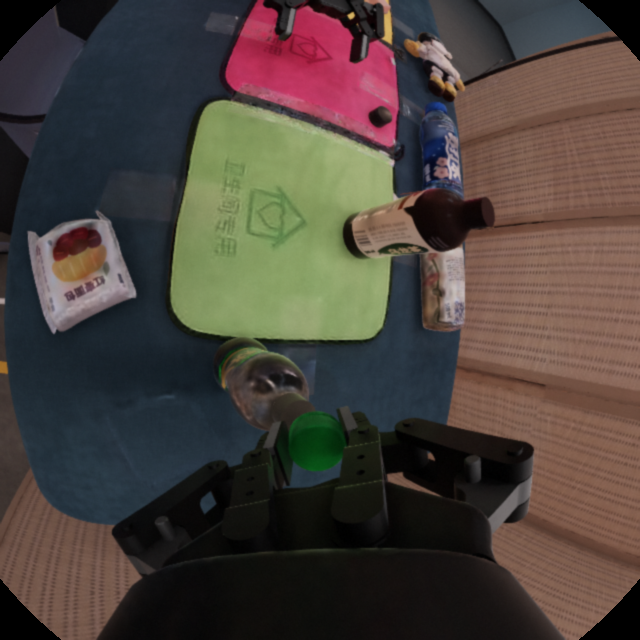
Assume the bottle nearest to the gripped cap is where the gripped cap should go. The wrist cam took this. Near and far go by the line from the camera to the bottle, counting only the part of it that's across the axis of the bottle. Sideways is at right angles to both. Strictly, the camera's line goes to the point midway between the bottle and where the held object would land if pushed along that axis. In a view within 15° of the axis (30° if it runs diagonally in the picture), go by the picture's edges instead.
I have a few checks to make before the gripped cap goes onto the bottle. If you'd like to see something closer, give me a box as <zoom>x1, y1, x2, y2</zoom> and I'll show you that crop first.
<zoom>240, 360, 350, 470</zoom>
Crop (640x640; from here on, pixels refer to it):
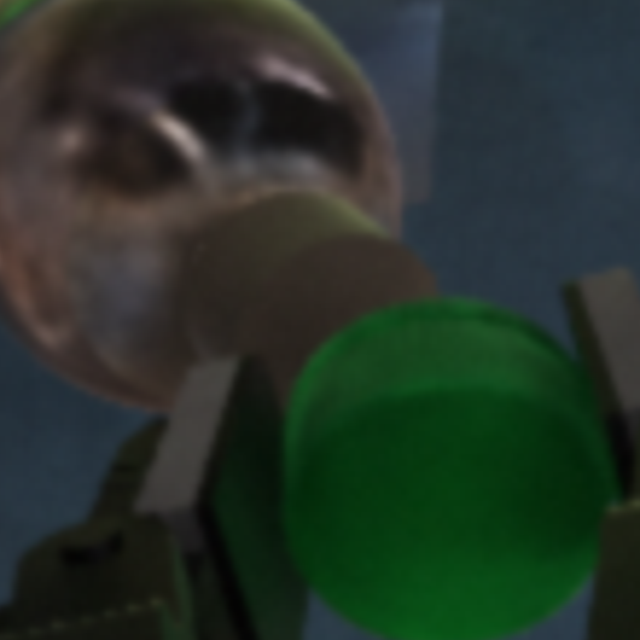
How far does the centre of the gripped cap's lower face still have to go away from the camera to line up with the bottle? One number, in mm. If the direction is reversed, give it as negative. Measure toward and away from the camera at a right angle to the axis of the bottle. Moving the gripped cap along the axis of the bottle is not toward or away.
+0.2
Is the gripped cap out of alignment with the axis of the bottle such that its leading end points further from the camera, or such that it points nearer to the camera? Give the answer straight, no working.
Further
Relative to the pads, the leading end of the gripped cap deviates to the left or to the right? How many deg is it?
0 degrees
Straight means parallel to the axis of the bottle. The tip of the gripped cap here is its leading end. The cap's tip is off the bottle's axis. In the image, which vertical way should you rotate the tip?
Down
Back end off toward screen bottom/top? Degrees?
Toward screen bottom, 20°
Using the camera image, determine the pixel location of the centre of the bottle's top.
(342, 341)
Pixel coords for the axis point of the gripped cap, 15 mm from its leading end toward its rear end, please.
(448, 512)
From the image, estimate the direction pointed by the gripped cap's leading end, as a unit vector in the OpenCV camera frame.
[-0.06, -0.12, 0.99]
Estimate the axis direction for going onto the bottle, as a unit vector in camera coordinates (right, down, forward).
[-0.50, -0.09, 0.86]
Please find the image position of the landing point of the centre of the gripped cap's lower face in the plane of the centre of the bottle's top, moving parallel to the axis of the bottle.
(338, 342)
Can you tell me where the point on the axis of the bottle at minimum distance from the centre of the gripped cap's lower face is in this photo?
(444, 429)
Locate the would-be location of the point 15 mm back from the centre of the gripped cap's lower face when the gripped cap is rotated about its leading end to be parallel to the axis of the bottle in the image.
(520, 499)
